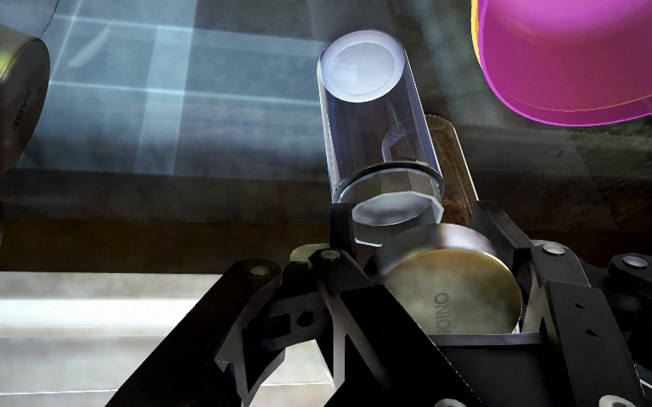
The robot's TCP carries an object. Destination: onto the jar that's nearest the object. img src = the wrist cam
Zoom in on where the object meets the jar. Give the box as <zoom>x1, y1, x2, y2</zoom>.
<zoom>270, 77, 600, 407</zoom>
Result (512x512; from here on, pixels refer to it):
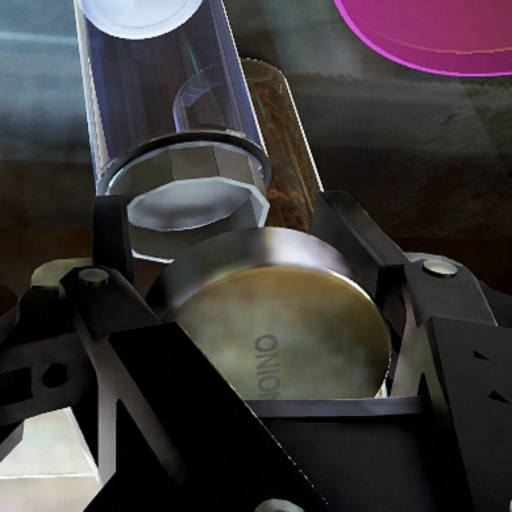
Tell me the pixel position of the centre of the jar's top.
x=190, y=223
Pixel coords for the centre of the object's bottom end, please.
x=251, y=327
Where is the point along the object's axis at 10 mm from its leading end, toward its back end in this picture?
x=264, y=360
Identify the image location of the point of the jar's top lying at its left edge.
x=113, y=239
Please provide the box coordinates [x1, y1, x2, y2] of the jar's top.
[113, 176, 268, 262]
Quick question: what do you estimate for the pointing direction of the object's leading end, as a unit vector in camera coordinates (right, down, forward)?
[-0.02, -0.43, 0.90]
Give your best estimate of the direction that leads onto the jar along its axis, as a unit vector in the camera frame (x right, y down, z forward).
[-0.09, -0.82, 0.57]
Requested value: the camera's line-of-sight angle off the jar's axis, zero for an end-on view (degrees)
59°
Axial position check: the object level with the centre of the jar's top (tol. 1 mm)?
no
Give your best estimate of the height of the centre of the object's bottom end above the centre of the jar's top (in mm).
35.1 mm
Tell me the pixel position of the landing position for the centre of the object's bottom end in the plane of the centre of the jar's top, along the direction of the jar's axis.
x=216, y=178
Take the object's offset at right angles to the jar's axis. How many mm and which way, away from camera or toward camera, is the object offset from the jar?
16.6 mm toward the camera.
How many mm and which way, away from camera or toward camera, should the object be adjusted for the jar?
16.6 mm away from the camera.
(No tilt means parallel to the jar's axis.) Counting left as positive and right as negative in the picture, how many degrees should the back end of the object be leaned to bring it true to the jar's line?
4°
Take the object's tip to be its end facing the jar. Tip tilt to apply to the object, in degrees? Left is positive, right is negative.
-4°
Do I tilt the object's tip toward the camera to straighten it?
Yes.
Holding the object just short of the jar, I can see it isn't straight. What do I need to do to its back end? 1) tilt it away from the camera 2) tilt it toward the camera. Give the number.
1
